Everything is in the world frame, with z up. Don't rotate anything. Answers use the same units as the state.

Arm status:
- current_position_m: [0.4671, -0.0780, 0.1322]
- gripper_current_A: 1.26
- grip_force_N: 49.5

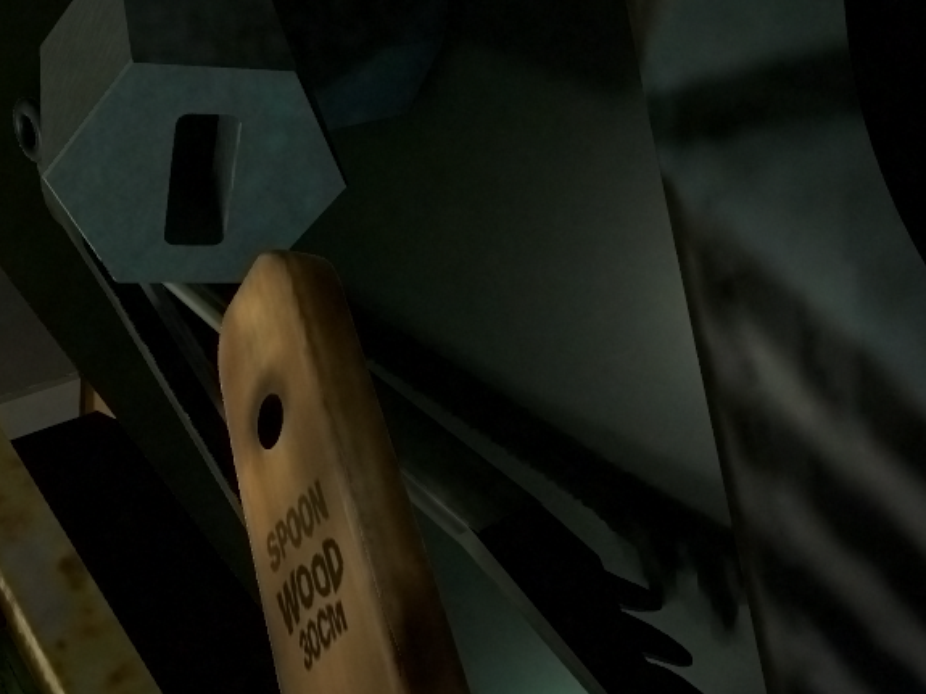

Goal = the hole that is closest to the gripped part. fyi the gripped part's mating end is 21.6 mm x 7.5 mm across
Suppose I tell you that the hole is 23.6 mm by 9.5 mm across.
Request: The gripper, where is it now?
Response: [0.4671, -0.0780, 0.1322]

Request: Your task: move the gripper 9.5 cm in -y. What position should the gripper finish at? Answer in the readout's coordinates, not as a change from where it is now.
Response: [0.4671, -0.1730, 0.1322]

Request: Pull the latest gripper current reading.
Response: 1.26 A
